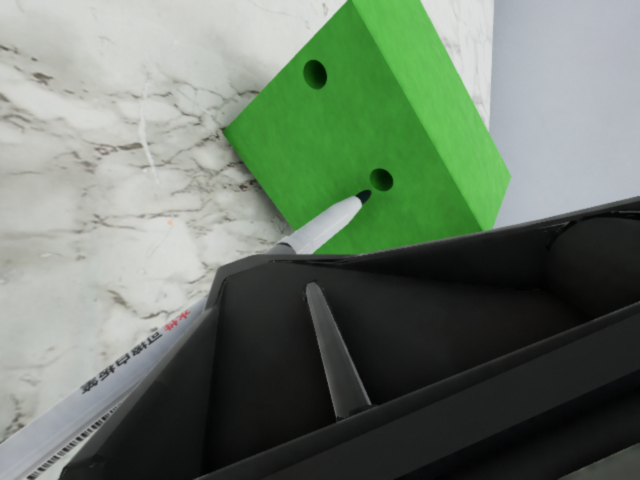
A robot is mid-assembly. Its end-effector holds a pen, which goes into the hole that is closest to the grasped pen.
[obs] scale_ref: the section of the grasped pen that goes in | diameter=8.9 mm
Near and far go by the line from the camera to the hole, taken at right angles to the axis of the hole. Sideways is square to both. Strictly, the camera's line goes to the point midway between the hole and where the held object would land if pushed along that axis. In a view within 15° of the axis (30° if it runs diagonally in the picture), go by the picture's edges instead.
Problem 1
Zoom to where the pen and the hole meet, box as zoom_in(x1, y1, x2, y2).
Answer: zoom_in(320, 150, 420, 250)
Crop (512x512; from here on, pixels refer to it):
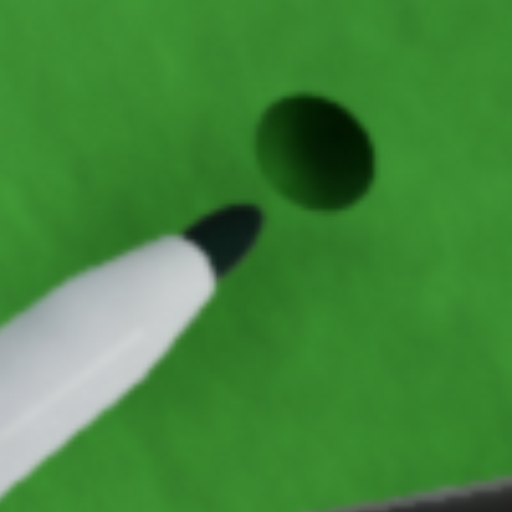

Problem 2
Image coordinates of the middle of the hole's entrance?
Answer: (313, 154)

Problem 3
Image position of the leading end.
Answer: (258, 211)

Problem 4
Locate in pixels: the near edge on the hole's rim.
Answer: (350, 112)

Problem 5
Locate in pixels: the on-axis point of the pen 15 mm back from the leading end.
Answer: (129, 310)

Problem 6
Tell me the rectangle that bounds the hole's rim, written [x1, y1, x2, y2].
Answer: [254, 94, 375, 211]

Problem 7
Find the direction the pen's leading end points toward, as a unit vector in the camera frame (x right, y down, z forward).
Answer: [0.68, -0.54, 0.50]

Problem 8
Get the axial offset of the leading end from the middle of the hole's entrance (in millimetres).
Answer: 4

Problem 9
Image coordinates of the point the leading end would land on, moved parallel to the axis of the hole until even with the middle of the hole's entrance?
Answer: (282, 184)

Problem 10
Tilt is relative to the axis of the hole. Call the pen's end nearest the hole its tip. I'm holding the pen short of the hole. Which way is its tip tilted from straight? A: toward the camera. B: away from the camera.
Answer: A

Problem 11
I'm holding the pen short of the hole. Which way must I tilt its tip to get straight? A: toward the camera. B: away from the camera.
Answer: B

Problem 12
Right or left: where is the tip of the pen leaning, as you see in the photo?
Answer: right

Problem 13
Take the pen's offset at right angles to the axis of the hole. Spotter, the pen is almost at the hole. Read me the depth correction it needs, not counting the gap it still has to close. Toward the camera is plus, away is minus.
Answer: +4 mm

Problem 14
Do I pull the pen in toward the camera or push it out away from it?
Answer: Pull it in toward the camera, 4 mm.
